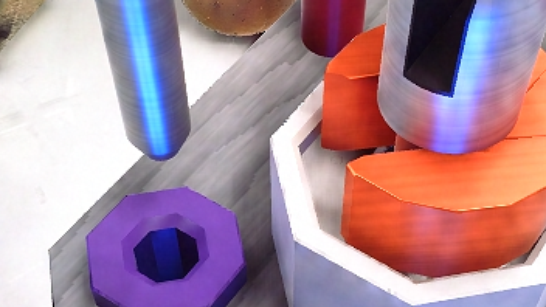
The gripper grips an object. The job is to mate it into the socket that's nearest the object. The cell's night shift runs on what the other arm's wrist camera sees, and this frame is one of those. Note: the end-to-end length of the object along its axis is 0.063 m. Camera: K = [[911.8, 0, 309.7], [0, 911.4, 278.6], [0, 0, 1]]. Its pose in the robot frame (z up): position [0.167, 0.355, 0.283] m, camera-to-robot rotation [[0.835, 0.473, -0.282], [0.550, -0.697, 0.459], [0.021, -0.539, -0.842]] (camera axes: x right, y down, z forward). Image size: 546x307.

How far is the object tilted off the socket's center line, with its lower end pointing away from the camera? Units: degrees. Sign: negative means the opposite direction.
1
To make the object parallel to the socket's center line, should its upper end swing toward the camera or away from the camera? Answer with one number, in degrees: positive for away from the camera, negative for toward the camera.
1
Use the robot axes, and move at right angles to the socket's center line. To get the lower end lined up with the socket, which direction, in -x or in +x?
+x
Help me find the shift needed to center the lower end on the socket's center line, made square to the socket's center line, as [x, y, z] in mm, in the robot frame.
[2.1, -4.3, 0.0]
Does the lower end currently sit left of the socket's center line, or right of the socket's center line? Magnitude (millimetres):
1.7 mm right
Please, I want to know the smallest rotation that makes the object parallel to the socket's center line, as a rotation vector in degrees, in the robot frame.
[-1, -1, 0]
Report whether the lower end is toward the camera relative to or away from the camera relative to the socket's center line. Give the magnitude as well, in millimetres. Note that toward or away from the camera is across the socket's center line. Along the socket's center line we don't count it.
4.5 mm away
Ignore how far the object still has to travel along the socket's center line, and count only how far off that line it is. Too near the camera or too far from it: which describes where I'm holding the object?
Too far from it.
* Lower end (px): [161, 148]
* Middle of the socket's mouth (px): [165, 248]
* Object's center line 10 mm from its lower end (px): [150, 83]
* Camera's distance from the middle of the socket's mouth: 10.9 cm
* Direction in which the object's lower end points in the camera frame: [-0.02, 0.52, 0.85]
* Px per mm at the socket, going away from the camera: 7.0
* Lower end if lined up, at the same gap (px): [151, 182]
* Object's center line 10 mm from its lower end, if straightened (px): [150, 81]
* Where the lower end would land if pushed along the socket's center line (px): [173, 216]
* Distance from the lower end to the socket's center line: 4.8 mm
